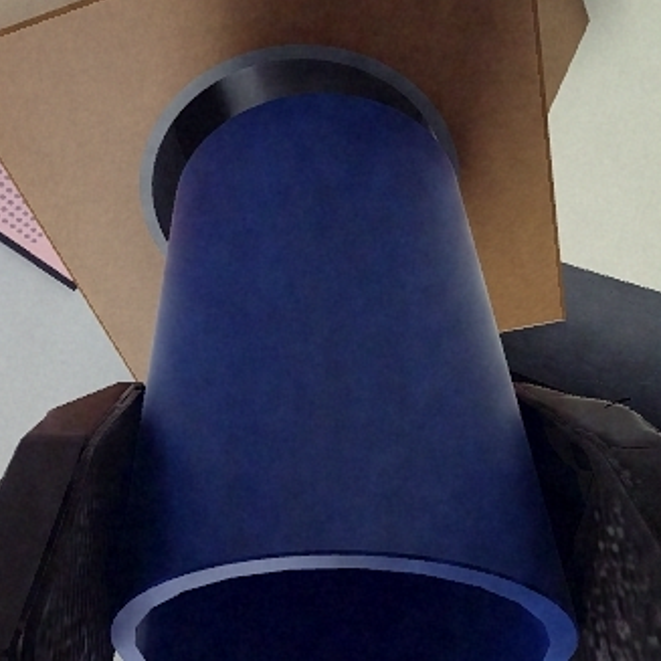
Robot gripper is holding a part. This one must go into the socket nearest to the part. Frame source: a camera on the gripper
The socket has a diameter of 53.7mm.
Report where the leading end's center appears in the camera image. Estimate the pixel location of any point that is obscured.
(314, 216)
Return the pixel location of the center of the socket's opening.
(296, 200)
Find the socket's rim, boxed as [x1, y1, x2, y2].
[152, 59, 445, 309]
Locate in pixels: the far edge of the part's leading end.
(314, 310)
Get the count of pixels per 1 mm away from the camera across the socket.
4.6
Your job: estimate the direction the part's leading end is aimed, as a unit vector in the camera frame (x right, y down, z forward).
[0.04, -0.72, 0.69]
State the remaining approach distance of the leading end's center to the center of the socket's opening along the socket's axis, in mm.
5.1 mm
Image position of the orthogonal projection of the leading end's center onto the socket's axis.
(296, 215)
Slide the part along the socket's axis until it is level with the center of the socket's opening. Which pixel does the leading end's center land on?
(313, 200)
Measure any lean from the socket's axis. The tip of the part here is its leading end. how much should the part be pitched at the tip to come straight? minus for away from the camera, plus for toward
-6°
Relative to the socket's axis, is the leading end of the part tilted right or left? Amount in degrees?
left, 1 degree
